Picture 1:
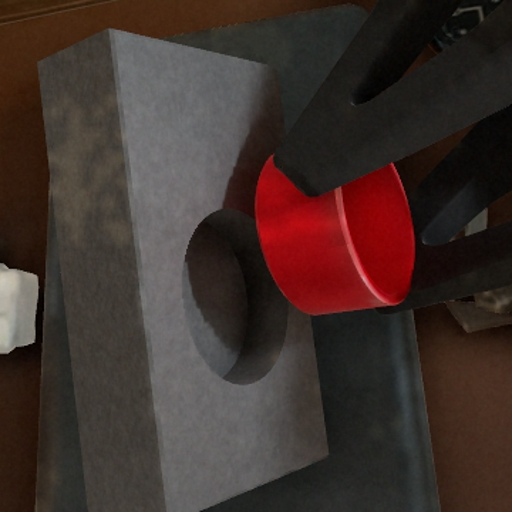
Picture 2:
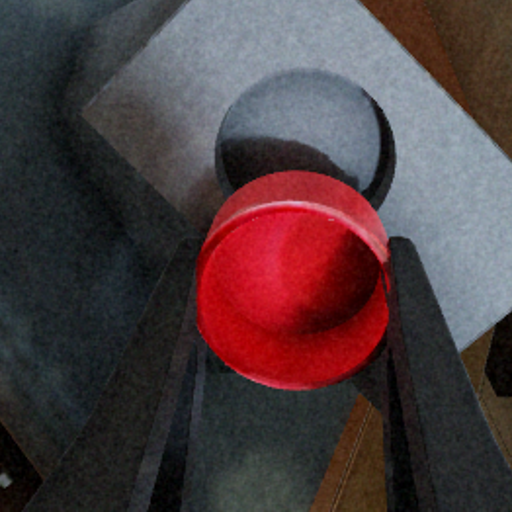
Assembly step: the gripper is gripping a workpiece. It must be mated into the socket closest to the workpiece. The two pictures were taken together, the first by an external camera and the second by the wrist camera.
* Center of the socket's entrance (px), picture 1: [239, 295]
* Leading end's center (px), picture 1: [296, 233]
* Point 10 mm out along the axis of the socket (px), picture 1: [288, 290]
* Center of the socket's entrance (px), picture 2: [304, 158]
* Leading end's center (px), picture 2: [297, 254]
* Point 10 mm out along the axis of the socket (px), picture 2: [303, 171]
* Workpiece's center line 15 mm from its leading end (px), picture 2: [294, 299]
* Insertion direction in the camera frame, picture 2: [0.09, -0.18, 0.98]
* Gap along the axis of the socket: 6.3 mm
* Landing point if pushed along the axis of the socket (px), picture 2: [297, 242]
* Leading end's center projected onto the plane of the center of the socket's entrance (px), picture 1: [267, 238]
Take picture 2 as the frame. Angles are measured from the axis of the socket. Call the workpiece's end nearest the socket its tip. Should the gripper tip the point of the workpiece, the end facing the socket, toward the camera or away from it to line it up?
Away from it
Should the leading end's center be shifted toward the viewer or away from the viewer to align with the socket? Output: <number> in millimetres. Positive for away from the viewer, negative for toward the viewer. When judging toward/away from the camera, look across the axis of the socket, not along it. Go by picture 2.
-15.3
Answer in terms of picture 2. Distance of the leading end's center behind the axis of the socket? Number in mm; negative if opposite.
15.3
